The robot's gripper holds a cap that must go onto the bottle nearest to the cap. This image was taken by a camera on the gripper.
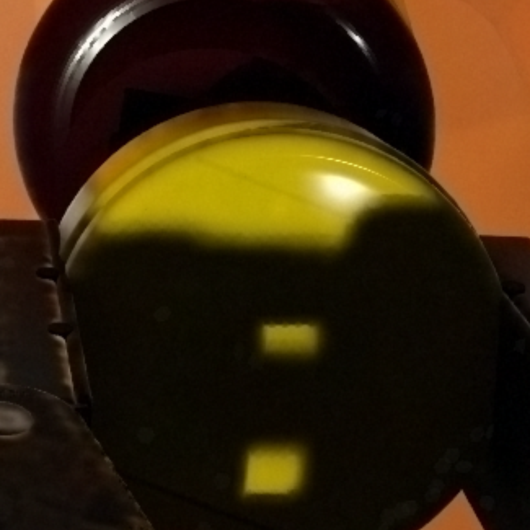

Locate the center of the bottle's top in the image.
(209, 197)

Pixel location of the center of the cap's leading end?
(252, 309)

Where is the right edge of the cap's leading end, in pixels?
(465, 324)

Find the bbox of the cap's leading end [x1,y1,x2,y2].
[40, 102, 465, 510]

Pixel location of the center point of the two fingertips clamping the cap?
(242, 321)

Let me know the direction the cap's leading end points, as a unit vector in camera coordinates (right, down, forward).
[0.02, -0.14, 0.99]

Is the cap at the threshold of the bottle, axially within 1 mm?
no

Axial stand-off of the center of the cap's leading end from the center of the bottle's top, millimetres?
22.1 mm

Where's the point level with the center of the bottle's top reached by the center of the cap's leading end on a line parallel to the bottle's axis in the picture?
(256, 229)

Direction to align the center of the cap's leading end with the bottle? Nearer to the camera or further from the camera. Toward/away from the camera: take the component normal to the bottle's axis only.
nearer

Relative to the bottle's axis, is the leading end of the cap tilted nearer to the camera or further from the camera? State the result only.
further

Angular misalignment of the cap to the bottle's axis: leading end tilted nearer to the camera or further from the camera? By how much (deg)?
5° further

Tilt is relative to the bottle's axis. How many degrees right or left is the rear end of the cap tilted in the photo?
10° right.

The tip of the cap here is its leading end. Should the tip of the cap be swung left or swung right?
It should be swung right.

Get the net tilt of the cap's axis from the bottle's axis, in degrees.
12
